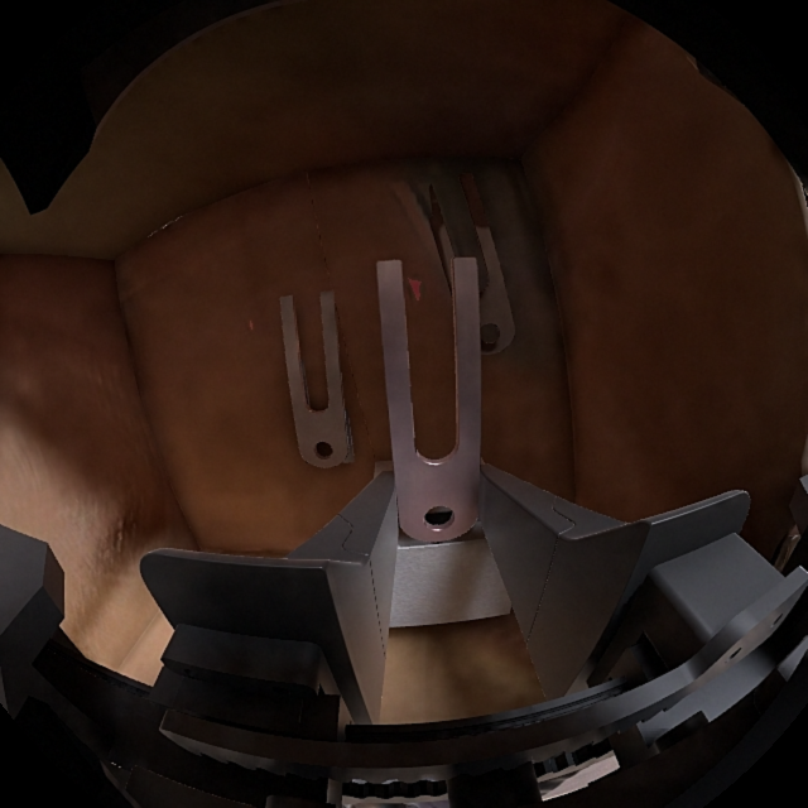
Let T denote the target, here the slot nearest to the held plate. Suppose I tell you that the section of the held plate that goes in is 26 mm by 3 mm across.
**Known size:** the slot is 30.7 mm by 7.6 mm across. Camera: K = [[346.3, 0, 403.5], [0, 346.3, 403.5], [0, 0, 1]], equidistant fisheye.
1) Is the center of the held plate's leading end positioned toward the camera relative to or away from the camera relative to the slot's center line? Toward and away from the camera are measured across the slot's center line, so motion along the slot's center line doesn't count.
toward

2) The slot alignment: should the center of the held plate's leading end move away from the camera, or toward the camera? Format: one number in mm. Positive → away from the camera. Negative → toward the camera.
13.4

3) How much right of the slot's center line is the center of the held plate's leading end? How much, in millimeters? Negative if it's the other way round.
1.9

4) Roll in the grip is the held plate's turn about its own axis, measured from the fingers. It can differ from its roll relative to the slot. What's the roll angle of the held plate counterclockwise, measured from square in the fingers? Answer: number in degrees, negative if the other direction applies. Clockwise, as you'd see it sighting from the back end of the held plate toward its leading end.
0

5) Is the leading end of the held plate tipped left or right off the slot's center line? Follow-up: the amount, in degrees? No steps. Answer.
left, 1°

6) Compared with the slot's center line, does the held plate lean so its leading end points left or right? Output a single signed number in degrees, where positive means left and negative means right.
1

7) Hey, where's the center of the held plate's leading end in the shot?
(439, 539)

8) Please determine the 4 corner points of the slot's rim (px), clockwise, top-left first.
(391, 516), (471, 509), (475, 520), (391, 528)

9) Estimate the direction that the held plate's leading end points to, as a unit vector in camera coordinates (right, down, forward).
[0.07, 0.95, 0.29]

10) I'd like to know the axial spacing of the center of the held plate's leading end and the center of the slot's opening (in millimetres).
0.9 mm

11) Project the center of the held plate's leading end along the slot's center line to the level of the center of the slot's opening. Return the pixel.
(439, 541)

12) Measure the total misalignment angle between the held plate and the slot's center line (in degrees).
1°
